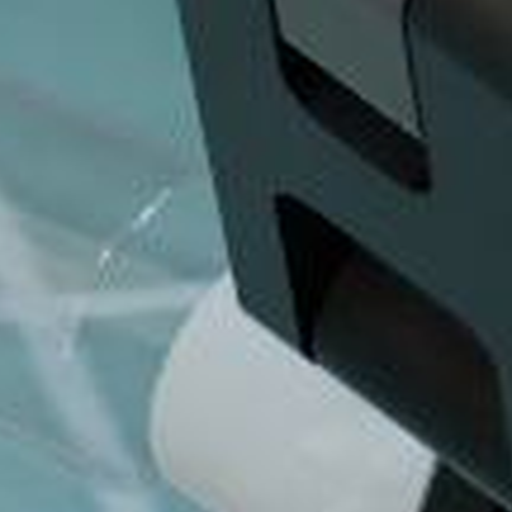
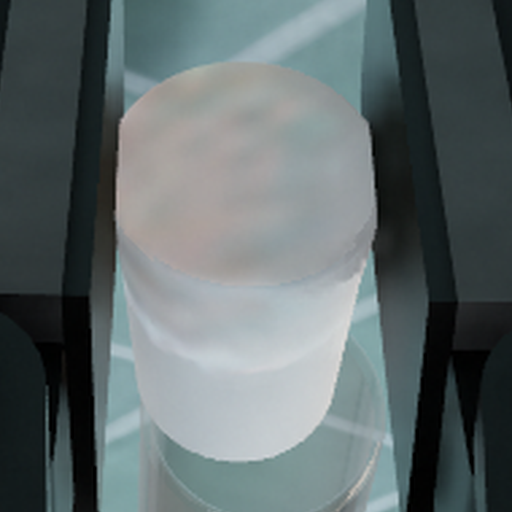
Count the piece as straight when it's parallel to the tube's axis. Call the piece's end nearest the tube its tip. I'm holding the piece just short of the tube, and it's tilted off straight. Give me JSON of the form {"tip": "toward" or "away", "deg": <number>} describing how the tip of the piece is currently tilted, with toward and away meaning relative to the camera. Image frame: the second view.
{"tip": "toward", "deg": 7.5}

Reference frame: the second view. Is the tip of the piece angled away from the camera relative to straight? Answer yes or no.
no

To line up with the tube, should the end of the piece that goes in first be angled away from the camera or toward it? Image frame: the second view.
away

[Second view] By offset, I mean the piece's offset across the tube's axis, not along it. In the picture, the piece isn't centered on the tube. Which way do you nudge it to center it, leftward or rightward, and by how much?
Rightward, 2 mm

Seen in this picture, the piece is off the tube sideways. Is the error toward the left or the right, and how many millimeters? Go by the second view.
Toward the left, 2 mm

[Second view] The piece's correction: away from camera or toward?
Toward the camera.

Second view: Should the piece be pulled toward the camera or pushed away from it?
pulled

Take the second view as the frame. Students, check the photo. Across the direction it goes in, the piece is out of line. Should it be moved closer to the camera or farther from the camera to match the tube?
Closer

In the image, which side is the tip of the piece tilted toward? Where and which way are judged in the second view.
Right

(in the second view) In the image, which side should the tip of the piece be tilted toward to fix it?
Left
